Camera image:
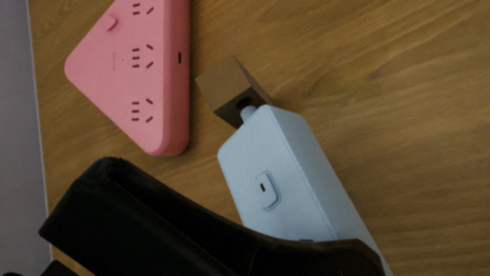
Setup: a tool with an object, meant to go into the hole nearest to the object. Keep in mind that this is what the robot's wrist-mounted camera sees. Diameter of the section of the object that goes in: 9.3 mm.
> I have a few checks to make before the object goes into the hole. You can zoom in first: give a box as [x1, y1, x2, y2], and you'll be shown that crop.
[190, 60, 290, 160]
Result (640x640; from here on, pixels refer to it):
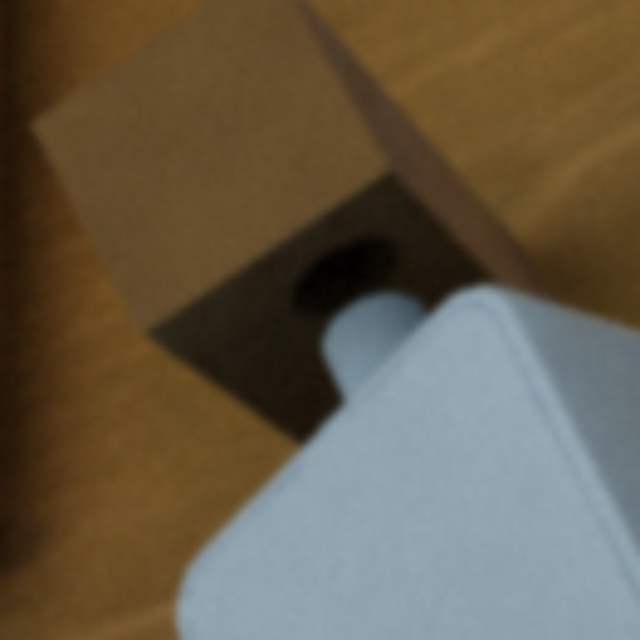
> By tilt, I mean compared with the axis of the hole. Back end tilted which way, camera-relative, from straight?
Toward the camera.
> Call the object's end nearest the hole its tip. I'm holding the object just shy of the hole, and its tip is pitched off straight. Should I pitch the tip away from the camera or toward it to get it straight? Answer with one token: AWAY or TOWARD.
TOWARD
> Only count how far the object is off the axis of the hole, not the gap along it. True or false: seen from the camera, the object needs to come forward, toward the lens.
True
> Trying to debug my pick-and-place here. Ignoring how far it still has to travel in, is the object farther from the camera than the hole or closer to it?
Farther
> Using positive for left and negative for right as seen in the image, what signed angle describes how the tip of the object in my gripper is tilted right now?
-3°
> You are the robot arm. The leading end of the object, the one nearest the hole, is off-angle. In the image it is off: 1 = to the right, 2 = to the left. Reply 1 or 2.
1
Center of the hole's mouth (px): (346, 276)
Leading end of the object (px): (371, 326)
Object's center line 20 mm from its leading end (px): (458, 509)
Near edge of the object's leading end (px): (355, 297)
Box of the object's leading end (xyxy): [319, 288, 423, 363]
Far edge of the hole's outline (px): (360, 301)
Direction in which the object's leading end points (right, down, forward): [-0.35, -0.77, 0.53]
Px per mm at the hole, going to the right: 12.0
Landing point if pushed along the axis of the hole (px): (355, 298)
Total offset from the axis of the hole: 4 mm
